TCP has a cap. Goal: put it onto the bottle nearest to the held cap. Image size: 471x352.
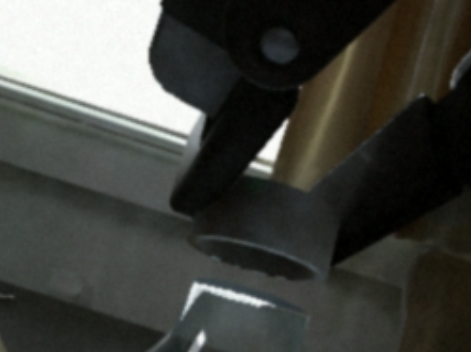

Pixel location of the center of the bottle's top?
[252, 297]
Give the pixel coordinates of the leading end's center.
[256, 261]
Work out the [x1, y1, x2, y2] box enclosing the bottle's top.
[193, 277, 309, 320]
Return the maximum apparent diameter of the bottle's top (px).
122
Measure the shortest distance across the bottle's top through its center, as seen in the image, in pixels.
22
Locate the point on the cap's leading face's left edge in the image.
[187, 241]
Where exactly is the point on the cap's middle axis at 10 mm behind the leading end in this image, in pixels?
[269, 216]
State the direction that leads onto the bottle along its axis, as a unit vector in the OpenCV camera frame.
[-0.31, 0.95, 0.04]
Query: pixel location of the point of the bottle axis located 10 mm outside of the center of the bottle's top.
[266, 252]
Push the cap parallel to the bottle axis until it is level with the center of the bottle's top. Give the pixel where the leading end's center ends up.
[245, 295]
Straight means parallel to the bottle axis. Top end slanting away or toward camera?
away
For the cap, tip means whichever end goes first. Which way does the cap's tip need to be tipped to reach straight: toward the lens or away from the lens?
Away from the lens, by 15°.
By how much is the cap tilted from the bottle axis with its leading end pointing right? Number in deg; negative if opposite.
2
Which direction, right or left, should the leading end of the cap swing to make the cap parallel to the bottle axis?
Left
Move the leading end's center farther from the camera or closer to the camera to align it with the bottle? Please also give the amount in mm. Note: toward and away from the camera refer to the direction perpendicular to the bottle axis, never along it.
Unclear from this view: probably between 5.0 mm closer and 5.0 mm farther. A closer look or another angle would help.
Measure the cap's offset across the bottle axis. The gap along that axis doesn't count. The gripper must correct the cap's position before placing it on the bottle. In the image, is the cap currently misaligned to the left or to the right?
To the left
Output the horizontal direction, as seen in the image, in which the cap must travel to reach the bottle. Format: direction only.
right
